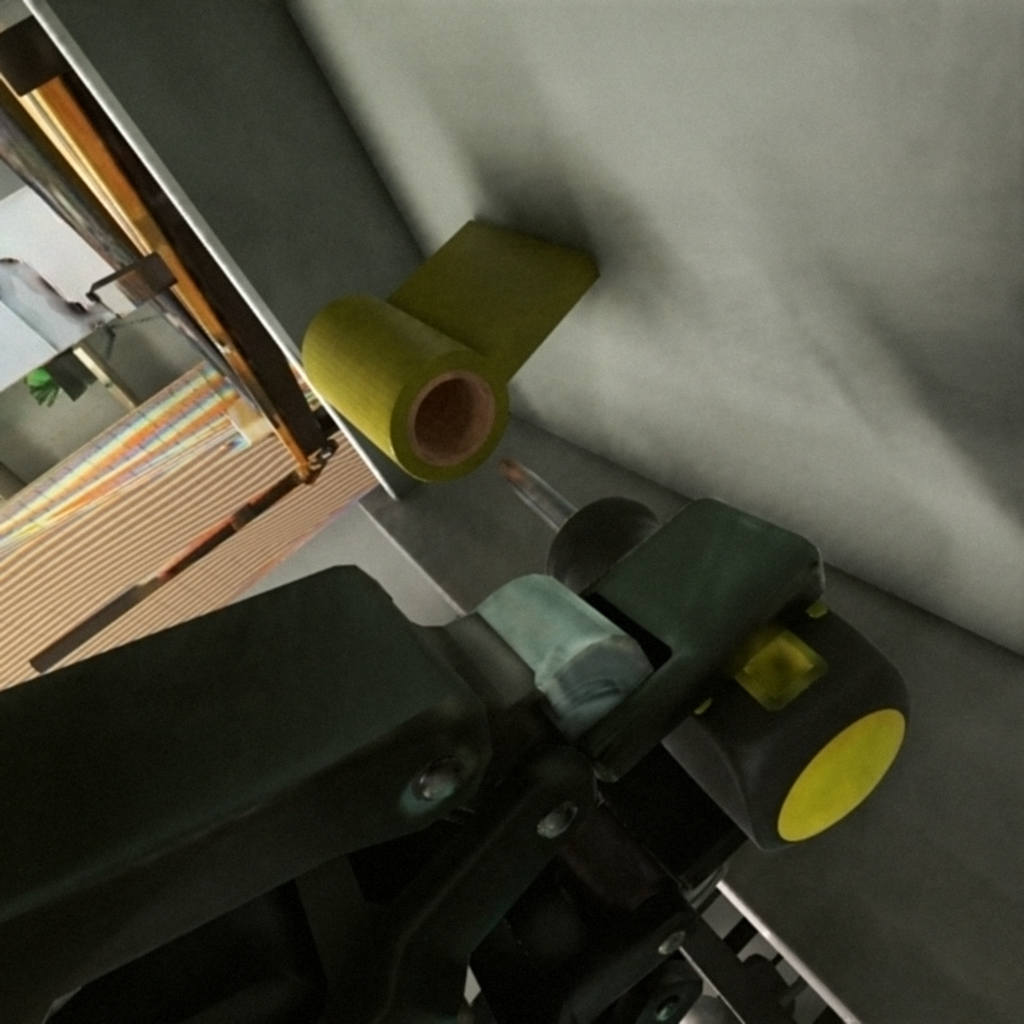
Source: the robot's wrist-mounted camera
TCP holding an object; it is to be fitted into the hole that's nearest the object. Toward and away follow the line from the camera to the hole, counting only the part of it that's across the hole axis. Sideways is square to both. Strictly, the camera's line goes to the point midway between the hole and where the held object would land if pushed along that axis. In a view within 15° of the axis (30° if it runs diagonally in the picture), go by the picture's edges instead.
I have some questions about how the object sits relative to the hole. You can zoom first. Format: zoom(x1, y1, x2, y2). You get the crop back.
zoom(370, 300, 780, 710)
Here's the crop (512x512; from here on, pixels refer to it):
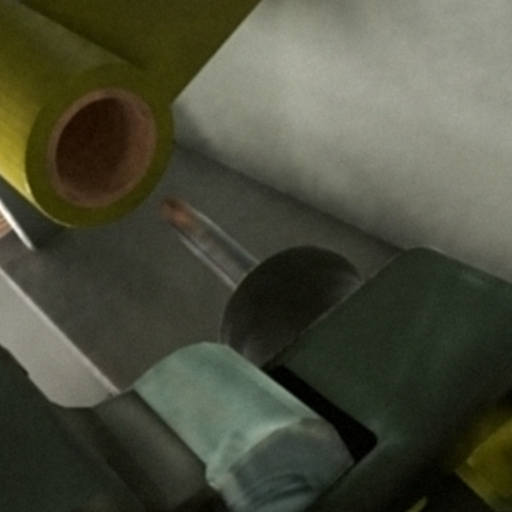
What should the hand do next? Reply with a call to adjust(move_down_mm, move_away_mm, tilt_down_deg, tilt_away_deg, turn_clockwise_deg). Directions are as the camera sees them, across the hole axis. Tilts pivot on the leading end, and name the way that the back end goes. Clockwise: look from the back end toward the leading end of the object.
adjust(-1.2, -11.6, -4, 5, 0)
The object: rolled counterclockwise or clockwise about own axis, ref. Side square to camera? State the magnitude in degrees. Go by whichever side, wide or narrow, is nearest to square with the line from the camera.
clockwise, 4 deg
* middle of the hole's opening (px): [103, 149]
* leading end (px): [162, 200]
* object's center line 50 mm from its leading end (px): [314, 342]
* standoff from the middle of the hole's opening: 8.4 mm
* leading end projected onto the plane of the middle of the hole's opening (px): [138, 183]
